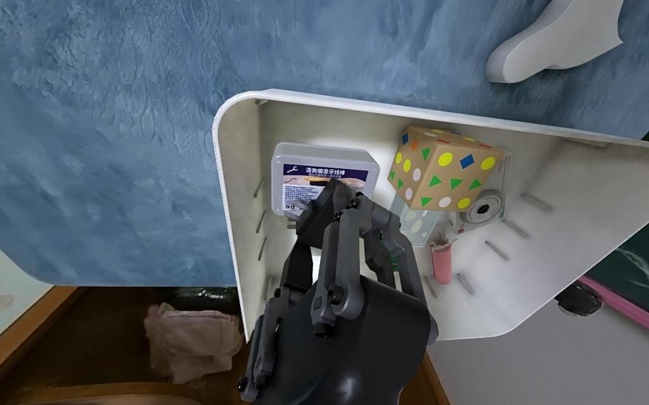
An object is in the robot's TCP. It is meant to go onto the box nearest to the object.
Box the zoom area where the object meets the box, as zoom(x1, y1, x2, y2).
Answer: zoom(210, 60, 420, 270)
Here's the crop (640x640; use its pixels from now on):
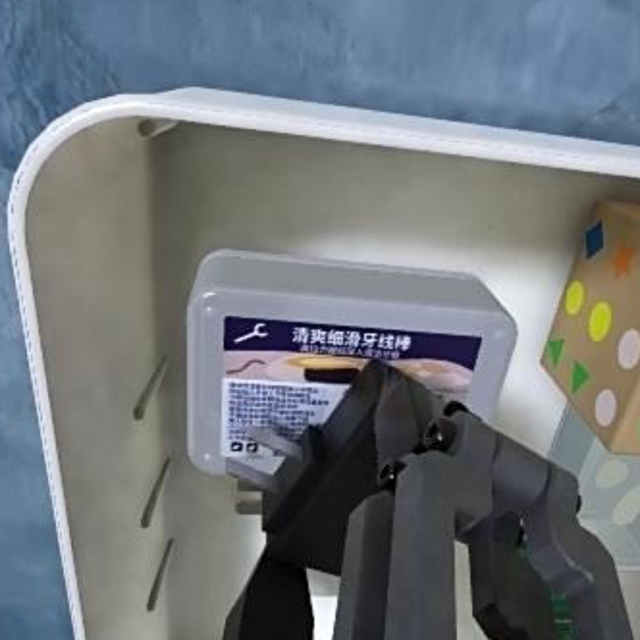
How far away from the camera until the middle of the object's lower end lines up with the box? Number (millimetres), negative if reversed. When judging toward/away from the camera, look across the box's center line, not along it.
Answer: -17.9
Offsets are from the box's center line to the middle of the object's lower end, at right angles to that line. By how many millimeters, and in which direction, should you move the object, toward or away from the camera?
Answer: 17.9 mm toward the camera
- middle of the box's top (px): (349, 399)
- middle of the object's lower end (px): (359, 453)
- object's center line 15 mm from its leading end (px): (366, 485)
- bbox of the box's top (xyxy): [186, 285, 526, 487]
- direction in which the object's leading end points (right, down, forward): [-0.12, -0.56, 0.82]
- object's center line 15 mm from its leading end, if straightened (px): (365, 485)
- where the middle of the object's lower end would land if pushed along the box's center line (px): (358, 449)
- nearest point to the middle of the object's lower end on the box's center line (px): (349, 403)
